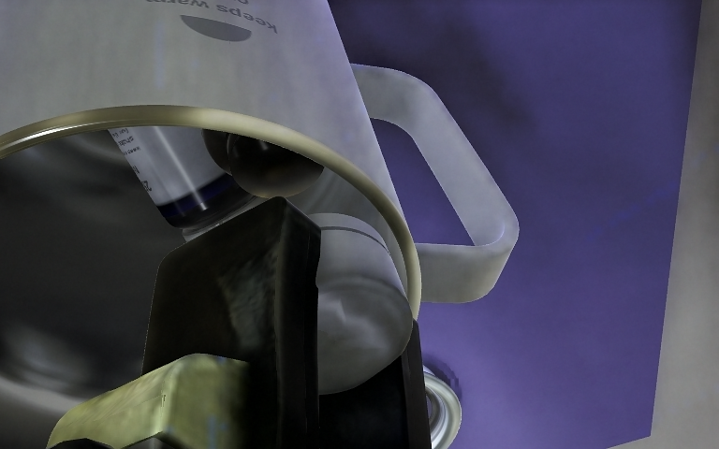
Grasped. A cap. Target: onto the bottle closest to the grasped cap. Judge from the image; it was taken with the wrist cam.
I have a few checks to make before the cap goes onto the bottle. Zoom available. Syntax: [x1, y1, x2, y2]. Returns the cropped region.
[130, 79, 500, 449]
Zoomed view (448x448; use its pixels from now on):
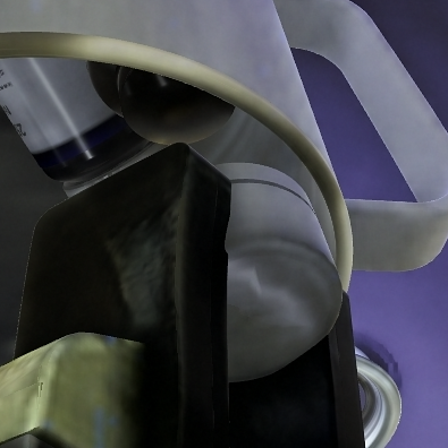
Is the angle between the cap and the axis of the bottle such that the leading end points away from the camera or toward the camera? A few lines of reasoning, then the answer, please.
Leading end at (222, 234)
10 mm back along its center line: (241, 295)
If it were straight, that would be at (237, 300)
The difference has a component of 3.2 px toward the camera
At about 6.04 px/mm, that's 3.2 / 6.04 = 0.5 mm
Its tail end leans asin(0.5 / 10) = 3° that way, so its leading end points away from the camera
So: away
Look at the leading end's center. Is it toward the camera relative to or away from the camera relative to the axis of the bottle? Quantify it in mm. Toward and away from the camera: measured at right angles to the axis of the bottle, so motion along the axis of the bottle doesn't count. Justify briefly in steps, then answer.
Leading end at (222, 234), bottle at (179, 100)
Gap along the axis ≈ 28.4 mm
Pushed straight on, it lands at (190, 87)
Its miss has a component of 10.1 px toward the camera
Scale that way ≈ 5.84 px/mm
Offset = 10.1 / 5.84 = 1.7 mm
So: toward, 1.7 mm
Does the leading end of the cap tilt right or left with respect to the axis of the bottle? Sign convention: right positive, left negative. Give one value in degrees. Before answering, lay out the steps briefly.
Leading end at (222, 234)
10 mm back along its center line: (241, 295)
If it were straight, that would be at (237, 300)
The difference has a component of 5.6 px right
At about 9.33 px/mm, that's 5.6 / 9.33 = 0.6 mm
Its tail end leans asin(0.6 / 10) = 3° that way, so its leading end points left
So: -3
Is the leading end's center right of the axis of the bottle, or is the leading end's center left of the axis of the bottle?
right
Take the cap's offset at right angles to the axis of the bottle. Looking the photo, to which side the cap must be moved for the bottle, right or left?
Left
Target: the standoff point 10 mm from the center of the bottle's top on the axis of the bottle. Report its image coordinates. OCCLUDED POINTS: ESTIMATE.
(189, 147)
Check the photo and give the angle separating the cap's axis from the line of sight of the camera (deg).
43°
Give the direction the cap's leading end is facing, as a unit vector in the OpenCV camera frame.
[-0.25, -0.61, 0.75]
